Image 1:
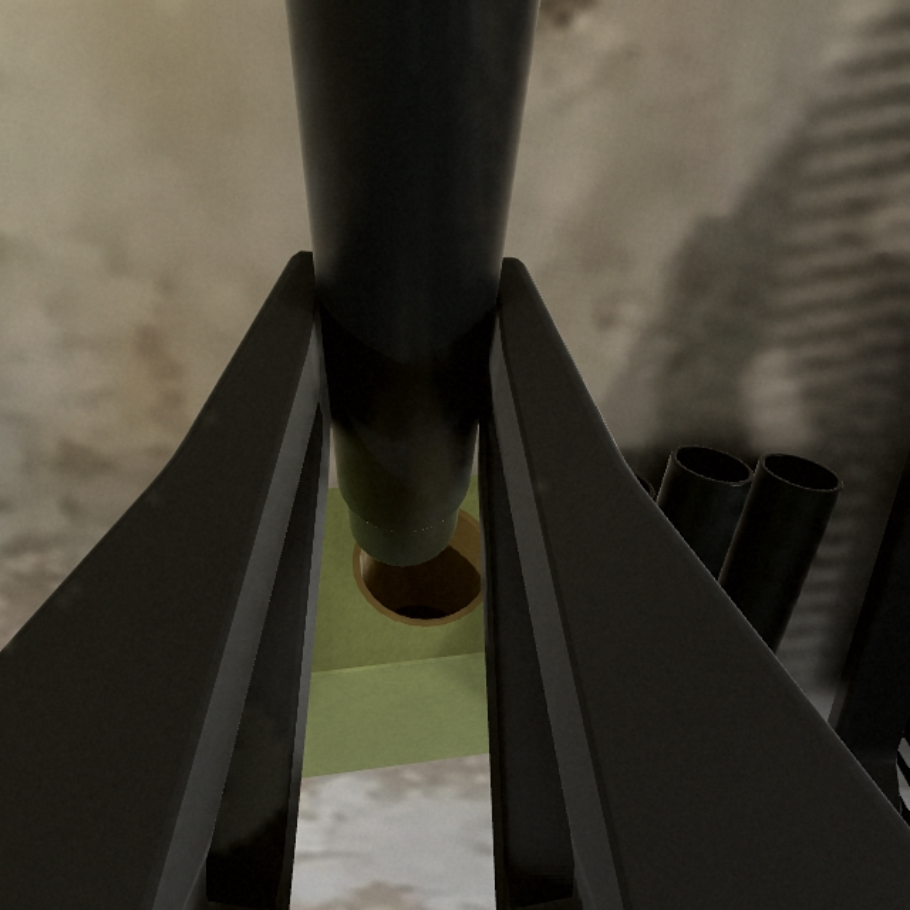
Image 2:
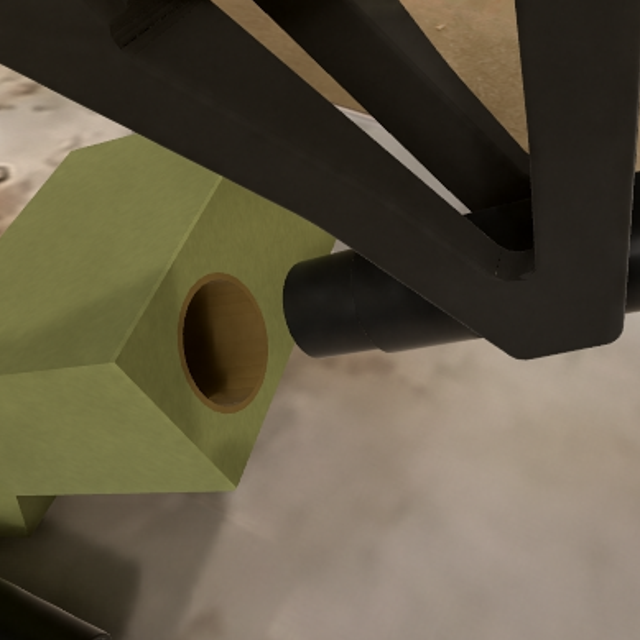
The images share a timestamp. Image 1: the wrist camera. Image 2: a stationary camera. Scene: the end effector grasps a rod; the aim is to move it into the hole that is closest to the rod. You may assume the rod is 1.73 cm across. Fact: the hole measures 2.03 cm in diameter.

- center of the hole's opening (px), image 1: [424, 560]
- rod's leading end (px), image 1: [403, 517]
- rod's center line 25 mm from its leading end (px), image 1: [405, 420]
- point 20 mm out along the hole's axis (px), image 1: [429, 490]
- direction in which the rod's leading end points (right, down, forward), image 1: [-0.06, 0.52, 0.85]
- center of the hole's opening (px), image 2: [226, 342]
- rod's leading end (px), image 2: [312, 309]
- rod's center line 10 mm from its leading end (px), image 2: [367, 298]
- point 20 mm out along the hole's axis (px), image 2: [334, 329]
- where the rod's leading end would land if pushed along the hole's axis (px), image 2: [231, 320]
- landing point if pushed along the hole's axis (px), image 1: [401, 568]
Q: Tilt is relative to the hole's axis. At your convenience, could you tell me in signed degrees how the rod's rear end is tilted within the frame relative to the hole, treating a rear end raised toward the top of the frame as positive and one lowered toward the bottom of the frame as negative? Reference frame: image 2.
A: +4°
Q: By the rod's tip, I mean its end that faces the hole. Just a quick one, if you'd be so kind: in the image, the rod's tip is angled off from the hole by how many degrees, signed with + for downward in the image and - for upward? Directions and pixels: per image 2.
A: +4°
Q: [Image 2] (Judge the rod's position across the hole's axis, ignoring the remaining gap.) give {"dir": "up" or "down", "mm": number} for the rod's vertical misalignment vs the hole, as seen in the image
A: {"dir": "up", "mm": 3.5}
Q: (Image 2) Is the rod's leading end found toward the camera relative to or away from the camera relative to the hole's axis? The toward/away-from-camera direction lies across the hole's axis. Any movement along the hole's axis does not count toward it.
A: away
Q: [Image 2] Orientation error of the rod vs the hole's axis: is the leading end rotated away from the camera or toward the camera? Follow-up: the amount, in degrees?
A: away, 2°
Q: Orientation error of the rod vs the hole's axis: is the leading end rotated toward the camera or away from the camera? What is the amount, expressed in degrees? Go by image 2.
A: away, 2°
